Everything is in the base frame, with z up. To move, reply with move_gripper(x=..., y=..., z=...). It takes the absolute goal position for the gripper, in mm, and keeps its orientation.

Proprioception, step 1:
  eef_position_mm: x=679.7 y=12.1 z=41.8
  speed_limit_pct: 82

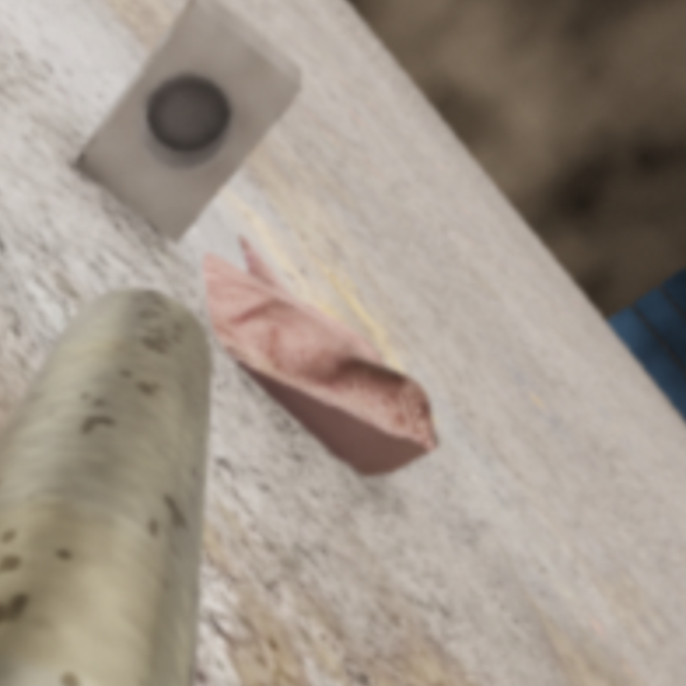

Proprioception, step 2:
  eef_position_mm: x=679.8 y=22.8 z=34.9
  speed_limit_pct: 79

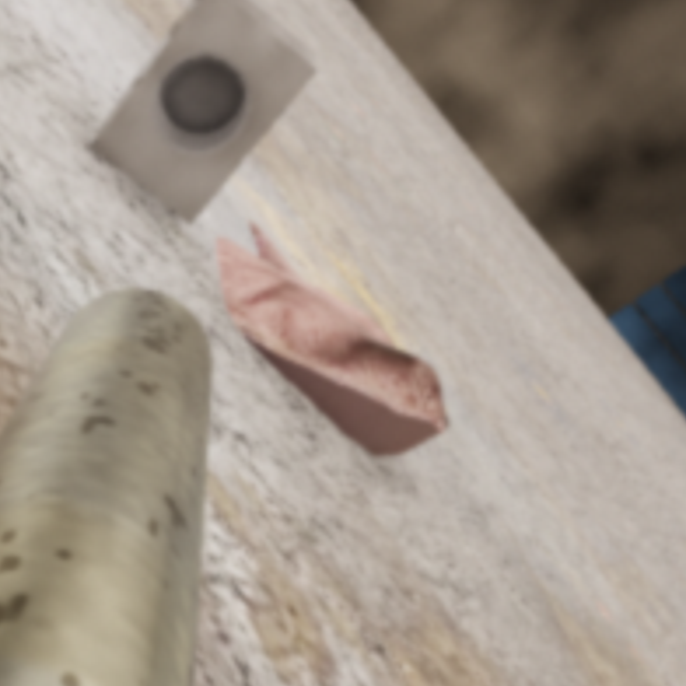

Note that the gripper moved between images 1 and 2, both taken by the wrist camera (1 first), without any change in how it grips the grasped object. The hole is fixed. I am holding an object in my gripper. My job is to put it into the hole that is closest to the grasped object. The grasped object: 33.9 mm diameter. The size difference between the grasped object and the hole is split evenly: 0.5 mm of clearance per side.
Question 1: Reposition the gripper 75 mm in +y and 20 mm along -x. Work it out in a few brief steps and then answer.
Now at x=679.8 y=22.8 z=34.9
Move by x=-20.0 y=75.0 z=0.0
x: 679.8 - 20.0 = 659.8
y: 22.8 + 75.0 = 97.8
z: 34.9 + 0.0 = 34.9
Answer: move_gripper(x=659.8, y=97.8, z=34.9)
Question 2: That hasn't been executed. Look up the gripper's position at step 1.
x=679.7 y=12.1 z=41.8
